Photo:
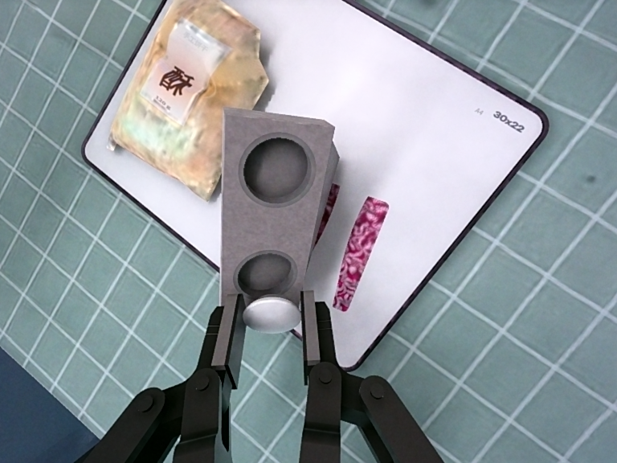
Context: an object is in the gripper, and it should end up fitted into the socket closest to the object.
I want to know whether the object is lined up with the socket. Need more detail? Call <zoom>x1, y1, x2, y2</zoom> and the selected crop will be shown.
<zoom>200, 220, 330, 350</zoom>
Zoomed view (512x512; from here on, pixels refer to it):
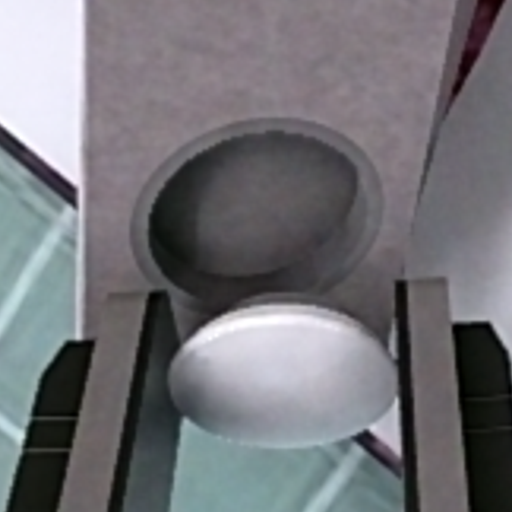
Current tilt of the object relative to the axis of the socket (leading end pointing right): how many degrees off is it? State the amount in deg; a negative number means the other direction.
13
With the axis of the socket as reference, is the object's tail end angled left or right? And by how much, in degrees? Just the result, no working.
13° left
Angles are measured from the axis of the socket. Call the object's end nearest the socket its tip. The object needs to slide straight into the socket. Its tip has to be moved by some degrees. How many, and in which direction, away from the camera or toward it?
8 degrees, away from the camera.
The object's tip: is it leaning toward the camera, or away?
toward
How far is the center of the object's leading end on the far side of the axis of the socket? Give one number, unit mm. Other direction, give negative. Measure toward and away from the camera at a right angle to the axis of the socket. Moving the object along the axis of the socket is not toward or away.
8.6
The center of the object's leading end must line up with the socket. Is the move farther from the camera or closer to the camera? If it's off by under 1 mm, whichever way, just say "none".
Closer
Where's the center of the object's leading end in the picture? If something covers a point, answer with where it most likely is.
(287, 336)
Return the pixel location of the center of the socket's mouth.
(260, 222)
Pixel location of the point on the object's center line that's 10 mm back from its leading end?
(284, 405)
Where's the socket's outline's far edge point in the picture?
(278, 301)
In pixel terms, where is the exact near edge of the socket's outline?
(240, 135)
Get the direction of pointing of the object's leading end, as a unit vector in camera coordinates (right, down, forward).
[-0.05, -0.67, 0.74]
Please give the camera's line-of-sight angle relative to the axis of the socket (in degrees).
41
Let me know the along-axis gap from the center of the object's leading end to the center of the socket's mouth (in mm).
13.2
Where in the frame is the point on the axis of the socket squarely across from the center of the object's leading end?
(276, 289)
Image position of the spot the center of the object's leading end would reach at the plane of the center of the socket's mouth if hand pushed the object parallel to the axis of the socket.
(271, 268)
